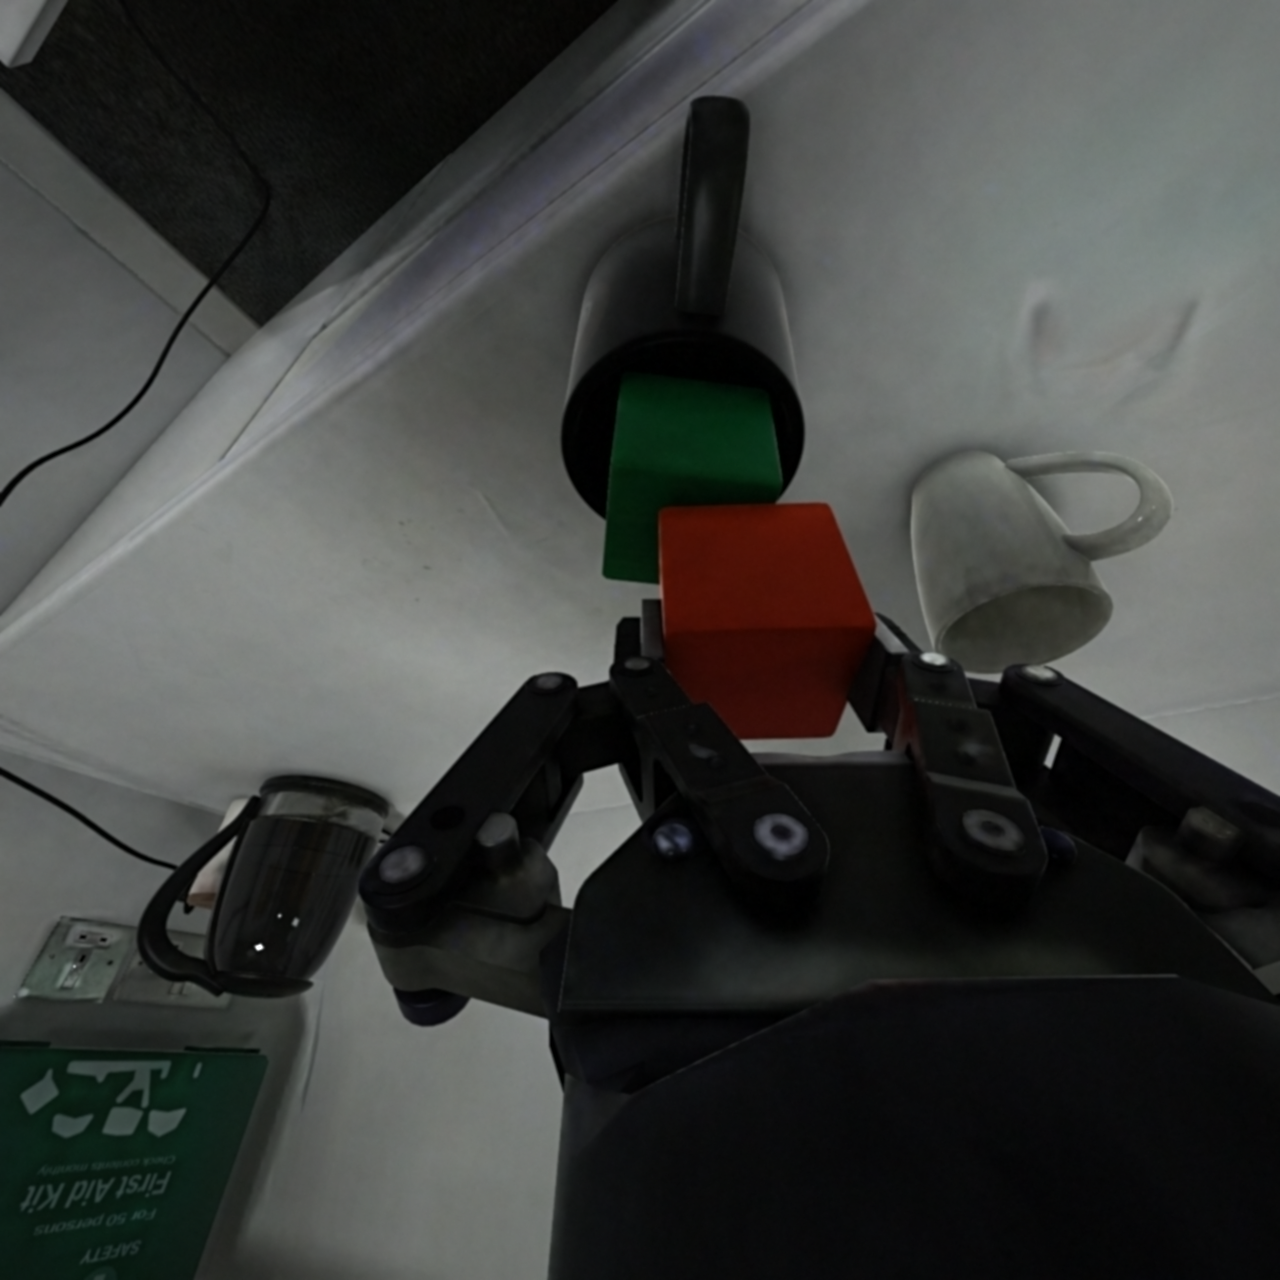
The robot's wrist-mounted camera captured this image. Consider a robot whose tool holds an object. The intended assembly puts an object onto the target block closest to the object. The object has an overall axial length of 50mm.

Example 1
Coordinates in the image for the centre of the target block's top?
x=683, y=537

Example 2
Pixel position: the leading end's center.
x=736, y=567

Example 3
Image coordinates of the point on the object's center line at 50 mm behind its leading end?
x=759, y=692

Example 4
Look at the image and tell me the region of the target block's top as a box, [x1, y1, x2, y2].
[600, 463, 785, 595]

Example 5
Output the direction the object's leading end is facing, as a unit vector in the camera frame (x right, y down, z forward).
[0.00, -0.74, 0.67]

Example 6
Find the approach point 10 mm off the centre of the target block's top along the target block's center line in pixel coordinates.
x=683, y=560

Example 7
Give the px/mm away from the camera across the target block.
2.3

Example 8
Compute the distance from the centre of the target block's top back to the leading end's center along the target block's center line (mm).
4.3 mm

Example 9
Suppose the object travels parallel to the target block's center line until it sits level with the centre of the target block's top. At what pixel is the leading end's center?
x=735, y=557

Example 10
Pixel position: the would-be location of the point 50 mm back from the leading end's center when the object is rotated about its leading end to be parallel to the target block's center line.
x=746, y=703

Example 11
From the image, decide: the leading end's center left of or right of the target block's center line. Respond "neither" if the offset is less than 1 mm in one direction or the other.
Right

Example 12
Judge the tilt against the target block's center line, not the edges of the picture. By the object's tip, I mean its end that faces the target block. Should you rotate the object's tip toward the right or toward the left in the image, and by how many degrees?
Toward the right, 4°

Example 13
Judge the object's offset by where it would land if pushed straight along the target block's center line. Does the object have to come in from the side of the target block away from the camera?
Yes

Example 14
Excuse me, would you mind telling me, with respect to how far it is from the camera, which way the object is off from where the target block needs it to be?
Too far from the camera

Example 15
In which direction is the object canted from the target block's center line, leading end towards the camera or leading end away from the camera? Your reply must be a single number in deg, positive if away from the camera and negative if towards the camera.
6

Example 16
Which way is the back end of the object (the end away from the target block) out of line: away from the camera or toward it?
Toward it

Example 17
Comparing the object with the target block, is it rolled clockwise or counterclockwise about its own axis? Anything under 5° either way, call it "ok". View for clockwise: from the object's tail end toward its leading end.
Counterclockwise

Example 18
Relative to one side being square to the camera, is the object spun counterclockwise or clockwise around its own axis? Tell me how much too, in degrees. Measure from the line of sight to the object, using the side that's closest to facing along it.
Clockwise, 13°
